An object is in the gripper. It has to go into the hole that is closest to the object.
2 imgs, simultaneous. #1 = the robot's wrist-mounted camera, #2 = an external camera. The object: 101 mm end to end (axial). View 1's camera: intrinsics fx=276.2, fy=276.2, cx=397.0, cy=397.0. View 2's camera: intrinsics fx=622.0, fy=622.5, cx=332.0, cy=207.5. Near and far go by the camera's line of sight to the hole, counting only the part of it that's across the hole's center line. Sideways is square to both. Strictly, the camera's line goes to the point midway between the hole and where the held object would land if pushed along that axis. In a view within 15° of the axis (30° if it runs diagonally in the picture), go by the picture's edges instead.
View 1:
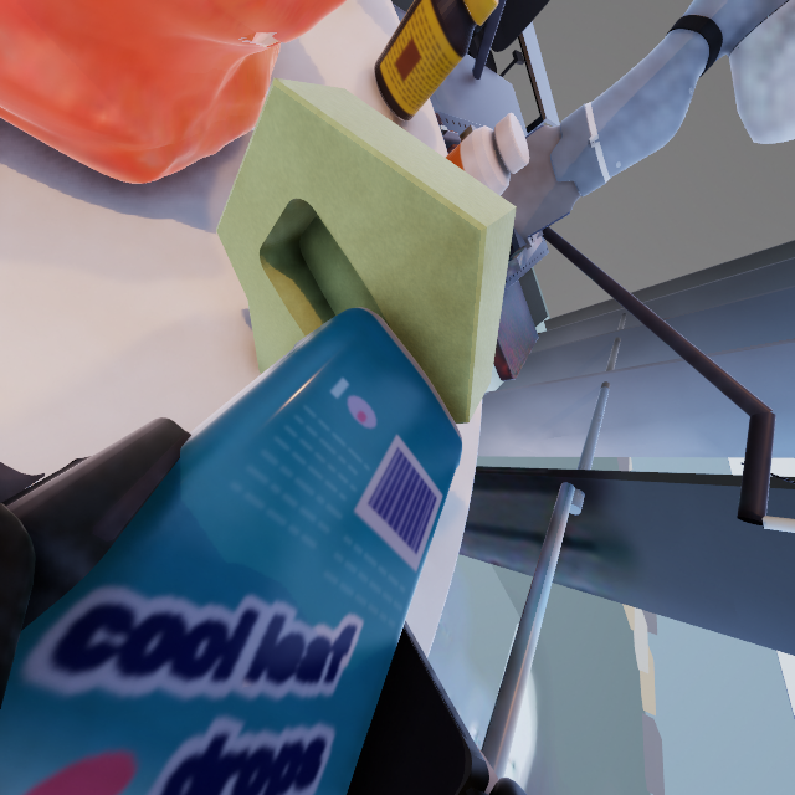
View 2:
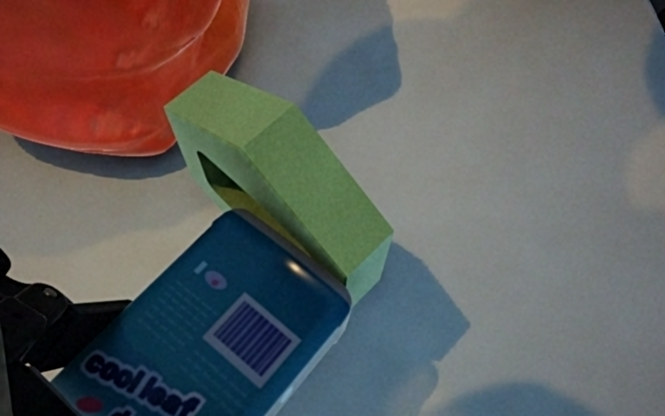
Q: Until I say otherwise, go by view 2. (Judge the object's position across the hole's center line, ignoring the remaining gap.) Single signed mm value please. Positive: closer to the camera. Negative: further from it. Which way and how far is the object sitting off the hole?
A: 18.3
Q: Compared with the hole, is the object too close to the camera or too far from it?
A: Too close
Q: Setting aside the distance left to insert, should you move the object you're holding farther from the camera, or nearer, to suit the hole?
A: Farther
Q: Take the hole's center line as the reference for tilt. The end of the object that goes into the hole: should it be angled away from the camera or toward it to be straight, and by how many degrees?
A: Toward the camera, 6°
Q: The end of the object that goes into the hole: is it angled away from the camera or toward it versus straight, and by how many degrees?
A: Away from the camera, 6°
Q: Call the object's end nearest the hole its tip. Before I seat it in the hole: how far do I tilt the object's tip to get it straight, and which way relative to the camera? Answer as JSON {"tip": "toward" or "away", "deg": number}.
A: {"tip": "toward", "deg": 6}
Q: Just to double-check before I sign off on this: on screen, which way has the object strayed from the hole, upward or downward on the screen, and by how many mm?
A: Downward, 22.2 mm
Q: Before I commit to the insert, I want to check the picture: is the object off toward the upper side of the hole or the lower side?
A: It's off toward the lower side in the picture.
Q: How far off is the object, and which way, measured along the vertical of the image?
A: 22.2 mm toward the bottom
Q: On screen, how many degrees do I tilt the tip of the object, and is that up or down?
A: 4°, down
